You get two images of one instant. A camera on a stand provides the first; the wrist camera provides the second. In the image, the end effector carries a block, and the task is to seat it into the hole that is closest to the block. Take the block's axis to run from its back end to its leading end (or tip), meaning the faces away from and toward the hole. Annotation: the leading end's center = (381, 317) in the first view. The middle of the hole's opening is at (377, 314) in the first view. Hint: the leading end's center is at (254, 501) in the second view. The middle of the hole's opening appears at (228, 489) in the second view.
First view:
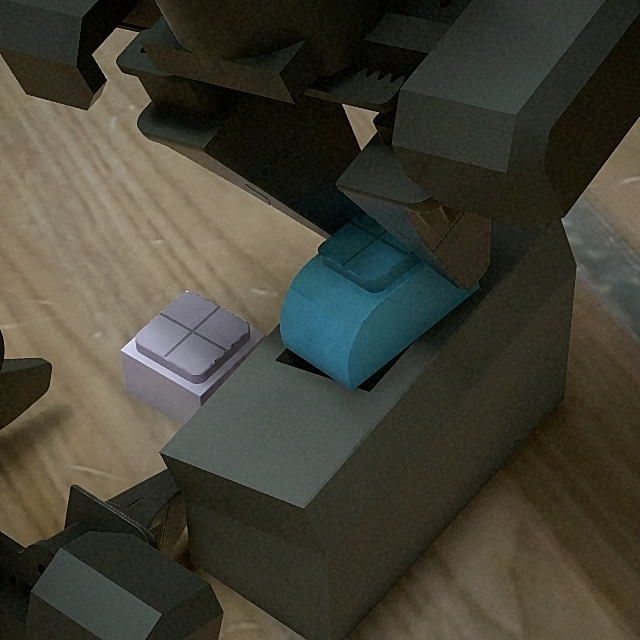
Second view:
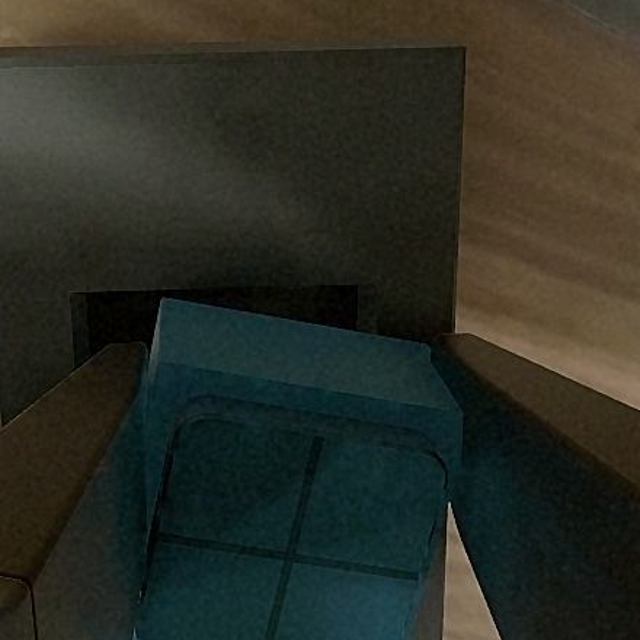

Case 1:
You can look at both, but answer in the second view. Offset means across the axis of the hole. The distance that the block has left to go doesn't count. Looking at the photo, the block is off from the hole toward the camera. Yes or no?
No
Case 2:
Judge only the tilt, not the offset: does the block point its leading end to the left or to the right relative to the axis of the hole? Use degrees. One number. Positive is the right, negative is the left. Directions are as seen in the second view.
-1.1
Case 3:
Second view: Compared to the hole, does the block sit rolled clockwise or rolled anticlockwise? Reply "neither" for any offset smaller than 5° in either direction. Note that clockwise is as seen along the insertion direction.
Clockwise
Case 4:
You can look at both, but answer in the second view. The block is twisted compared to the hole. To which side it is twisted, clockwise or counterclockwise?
Clockwise
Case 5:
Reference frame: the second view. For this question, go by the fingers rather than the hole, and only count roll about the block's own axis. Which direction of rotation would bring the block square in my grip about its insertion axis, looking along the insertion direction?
Counterclockwise
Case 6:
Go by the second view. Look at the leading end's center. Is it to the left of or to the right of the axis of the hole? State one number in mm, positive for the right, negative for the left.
3.0
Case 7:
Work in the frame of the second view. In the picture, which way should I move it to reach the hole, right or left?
left
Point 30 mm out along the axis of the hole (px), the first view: (343, 234)
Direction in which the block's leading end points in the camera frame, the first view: [0.31, 0.71, 0.63]
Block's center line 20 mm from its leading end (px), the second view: (268, 603)
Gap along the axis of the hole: 1.0 mm
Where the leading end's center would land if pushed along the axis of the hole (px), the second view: (253, 497)
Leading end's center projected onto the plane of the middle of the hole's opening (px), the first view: (382, 319)
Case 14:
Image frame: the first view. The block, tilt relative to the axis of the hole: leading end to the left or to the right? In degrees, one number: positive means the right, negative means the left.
-0.2
